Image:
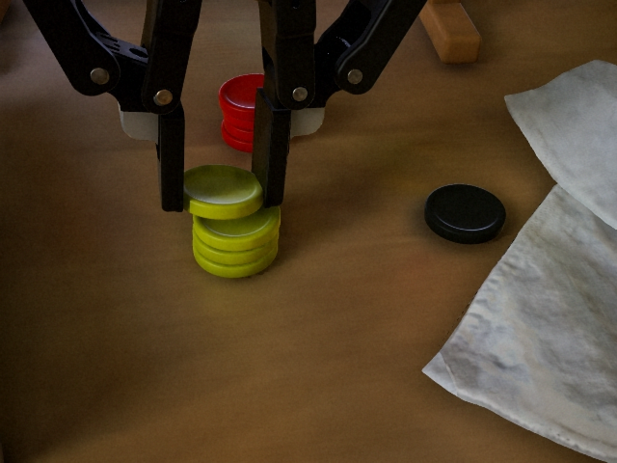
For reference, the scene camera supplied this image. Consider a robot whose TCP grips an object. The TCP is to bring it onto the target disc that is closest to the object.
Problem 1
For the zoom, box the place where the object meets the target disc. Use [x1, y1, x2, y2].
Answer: [120, 120, 330, 330]
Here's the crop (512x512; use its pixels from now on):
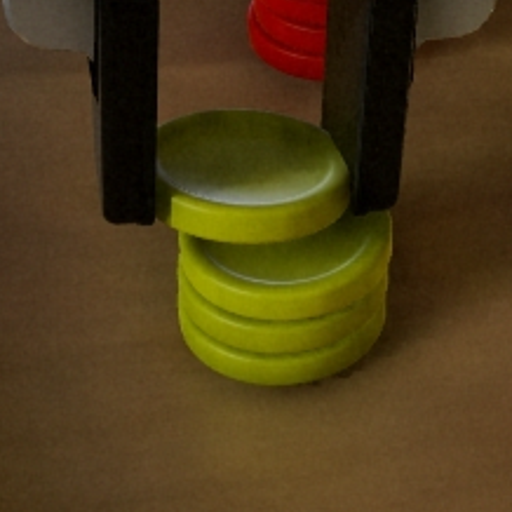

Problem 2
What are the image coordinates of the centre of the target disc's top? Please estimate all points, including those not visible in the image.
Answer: (285, 223)

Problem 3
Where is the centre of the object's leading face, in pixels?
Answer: (243, 190)

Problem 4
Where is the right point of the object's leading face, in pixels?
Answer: (351, 193)

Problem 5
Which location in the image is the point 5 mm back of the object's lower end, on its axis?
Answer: (244, 160)

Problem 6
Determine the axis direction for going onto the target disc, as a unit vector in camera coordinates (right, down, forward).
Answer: [-0.01, 0.74, 0.67]

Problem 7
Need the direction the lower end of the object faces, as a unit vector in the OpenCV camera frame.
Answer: [-0.11, 0.84, 0.53]

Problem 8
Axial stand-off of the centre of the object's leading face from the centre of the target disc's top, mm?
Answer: 6 mm

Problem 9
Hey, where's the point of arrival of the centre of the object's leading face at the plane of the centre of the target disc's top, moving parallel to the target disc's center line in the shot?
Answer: (246, 220)

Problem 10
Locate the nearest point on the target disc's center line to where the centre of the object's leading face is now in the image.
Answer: (283, 192)

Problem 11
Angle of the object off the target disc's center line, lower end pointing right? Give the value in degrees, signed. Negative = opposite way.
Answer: -7

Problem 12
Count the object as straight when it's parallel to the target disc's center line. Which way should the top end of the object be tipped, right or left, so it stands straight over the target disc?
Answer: It should be tipped left.

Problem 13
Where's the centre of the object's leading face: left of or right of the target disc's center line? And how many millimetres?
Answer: left, 6 mm

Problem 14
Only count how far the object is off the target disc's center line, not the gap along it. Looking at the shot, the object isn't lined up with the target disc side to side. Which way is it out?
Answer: Left

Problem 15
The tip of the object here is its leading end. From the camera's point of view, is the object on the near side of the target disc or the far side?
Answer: The far side.

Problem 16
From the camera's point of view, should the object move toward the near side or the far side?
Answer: Toward the near side.

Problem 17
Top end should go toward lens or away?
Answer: toward

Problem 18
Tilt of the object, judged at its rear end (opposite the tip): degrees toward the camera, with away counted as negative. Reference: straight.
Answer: -9°
